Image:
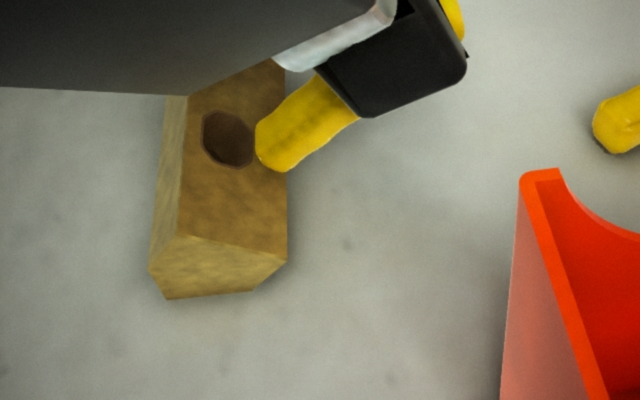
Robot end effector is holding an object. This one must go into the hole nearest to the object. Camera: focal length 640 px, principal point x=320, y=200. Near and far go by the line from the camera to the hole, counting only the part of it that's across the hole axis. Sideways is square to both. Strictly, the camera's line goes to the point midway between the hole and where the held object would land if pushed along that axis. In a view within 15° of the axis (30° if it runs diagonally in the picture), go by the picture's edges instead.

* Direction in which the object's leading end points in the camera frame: [-0.65, 0.43, 0.63]
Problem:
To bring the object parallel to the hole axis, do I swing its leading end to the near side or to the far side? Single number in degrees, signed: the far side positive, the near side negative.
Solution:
5.4
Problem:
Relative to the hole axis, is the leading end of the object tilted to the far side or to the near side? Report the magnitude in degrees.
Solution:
5.4° to the near side
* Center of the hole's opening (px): x=227, y=139
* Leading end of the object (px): x=269, y=150
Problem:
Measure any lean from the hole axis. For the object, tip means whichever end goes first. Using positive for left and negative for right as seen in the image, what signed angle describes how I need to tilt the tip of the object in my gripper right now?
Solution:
-7.3°
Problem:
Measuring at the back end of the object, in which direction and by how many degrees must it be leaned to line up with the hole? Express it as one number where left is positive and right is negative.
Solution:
+7.3°
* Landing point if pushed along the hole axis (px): x=263, y=157
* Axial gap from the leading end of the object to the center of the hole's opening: 3 mm
